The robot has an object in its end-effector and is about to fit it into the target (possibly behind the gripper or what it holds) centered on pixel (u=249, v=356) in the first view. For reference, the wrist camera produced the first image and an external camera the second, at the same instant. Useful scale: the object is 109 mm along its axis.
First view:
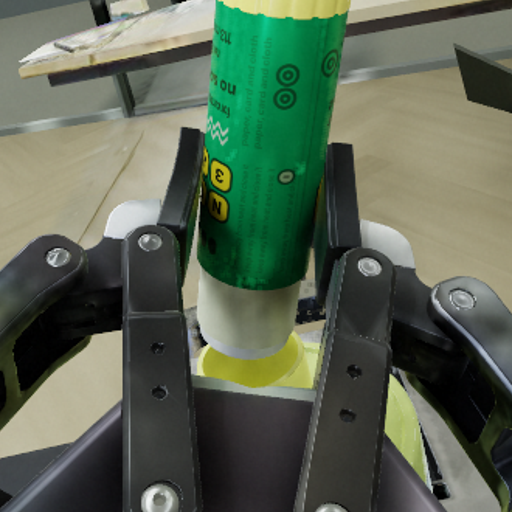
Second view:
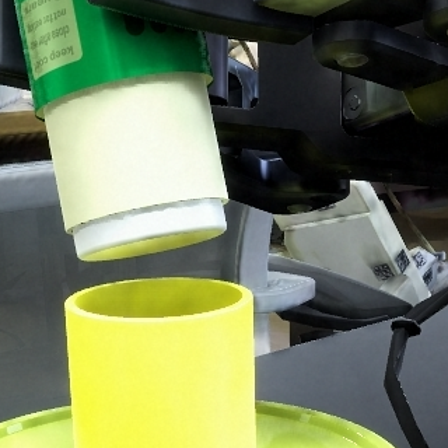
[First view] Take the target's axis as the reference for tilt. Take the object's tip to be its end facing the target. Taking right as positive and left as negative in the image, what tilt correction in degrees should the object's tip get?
18°
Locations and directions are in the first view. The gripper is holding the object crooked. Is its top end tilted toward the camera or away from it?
toward
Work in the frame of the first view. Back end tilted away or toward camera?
toward
